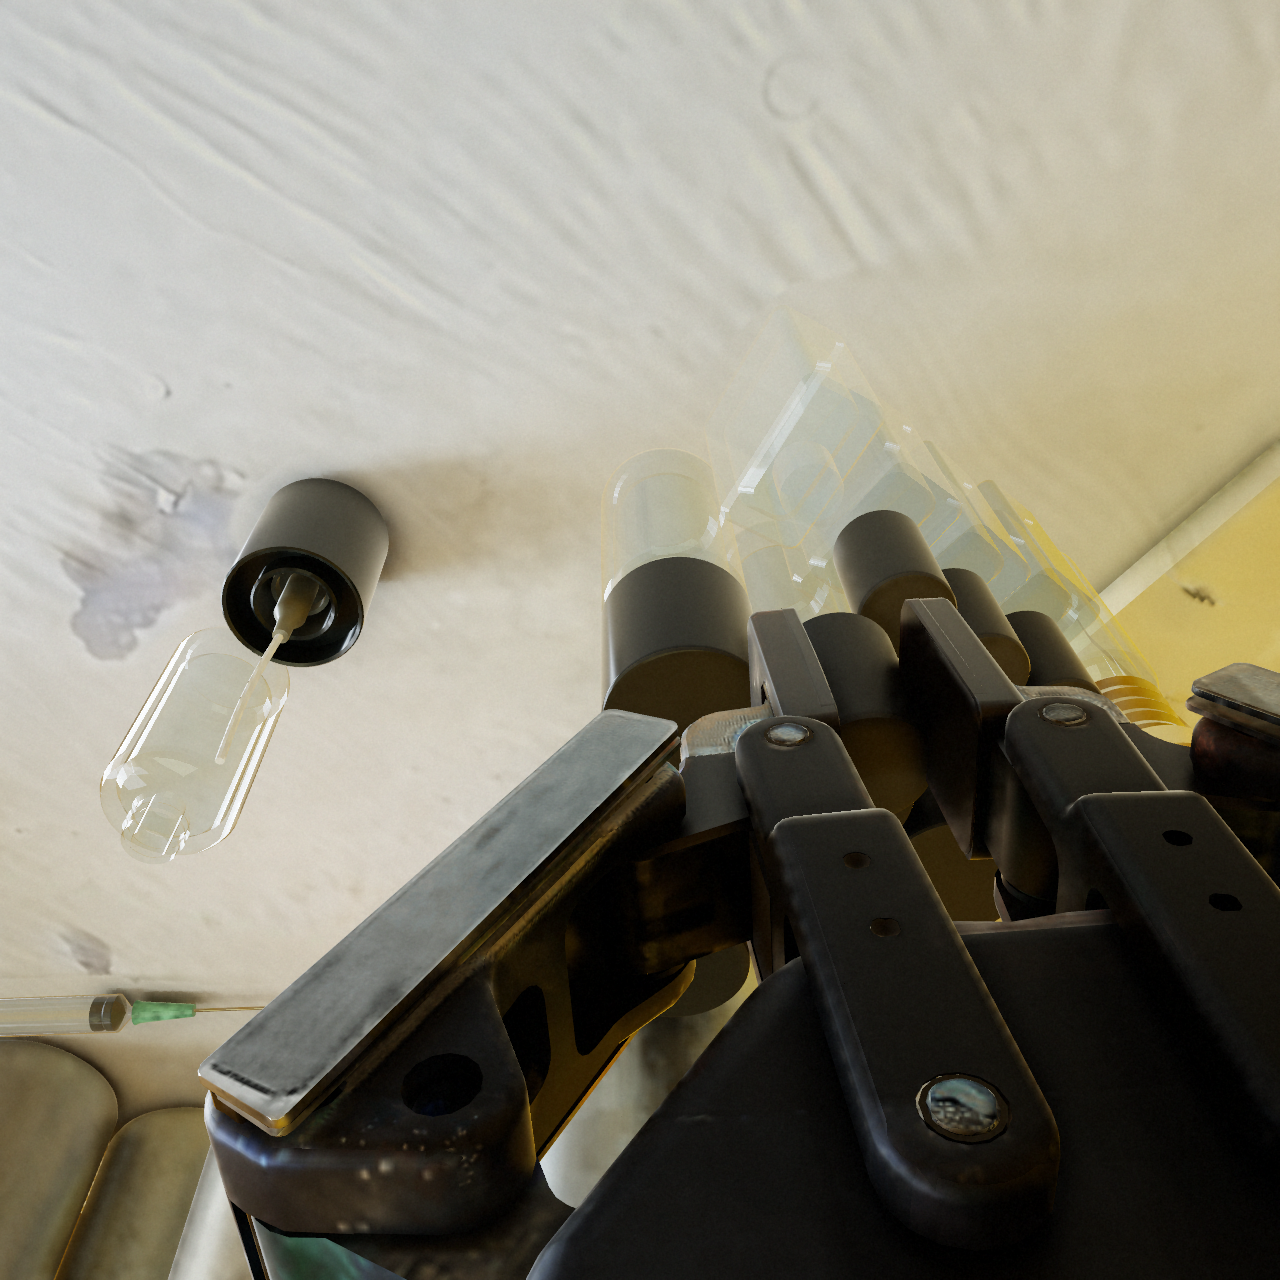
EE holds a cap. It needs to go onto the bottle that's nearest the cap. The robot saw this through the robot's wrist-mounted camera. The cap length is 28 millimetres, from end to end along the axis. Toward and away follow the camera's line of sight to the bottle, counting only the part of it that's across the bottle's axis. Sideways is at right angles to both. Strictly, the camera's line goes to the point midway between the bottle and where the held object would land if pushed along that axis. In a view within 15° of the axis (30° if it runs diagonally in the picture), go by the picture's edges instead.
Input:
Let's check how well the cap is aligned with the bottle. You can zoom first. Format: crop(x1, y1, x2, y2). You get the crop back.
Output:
crop(520, 440, 980, 900)
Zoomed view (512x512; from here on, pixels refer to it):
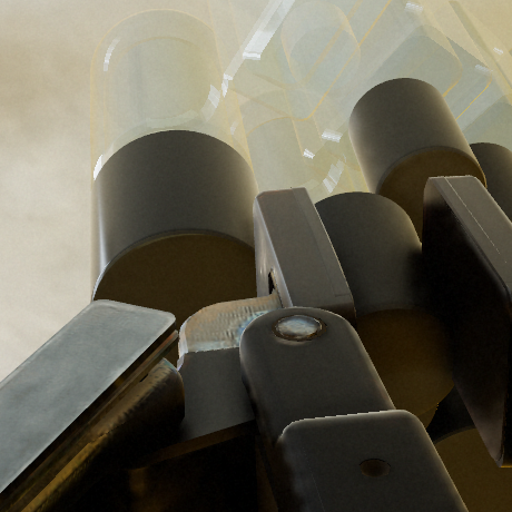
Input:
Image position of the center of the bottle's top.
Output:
(325, 59)
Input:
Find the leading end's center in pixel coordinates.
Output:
(349, 248)
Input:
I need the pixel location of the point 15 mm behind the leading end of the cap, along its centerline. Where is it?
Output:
(369, 310)
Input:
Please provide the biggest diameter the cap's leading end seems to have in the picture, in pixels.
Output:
134
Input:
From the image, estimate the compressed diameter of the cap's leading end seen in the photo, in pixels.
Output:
108
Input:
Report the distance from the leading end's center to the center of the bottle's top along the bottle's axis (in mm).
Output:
49.1
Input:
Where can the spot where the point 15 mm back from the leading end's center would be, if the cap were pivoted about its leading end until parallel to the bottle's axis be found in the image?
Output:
(368, 310)
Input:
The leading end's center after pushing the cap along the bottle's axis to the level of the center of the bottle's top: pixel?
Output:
(301, 96)
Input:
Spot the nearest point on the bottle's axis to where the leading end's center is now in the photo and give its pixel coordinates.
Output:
(379, 207)
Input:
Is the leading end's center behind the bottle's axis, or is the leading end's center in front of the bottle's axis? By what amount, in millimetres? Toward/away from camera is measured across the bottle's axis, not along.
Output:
5.2 mm behind
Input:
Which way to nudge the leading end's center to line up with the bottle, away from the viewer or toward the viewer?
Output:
Toward
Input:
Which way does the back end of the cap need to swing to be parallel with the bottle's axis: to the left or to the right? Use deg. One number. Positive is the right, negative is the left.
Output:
0
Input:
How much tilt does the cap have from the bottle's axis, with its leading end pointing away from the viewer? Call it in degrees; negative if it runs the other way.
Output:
0
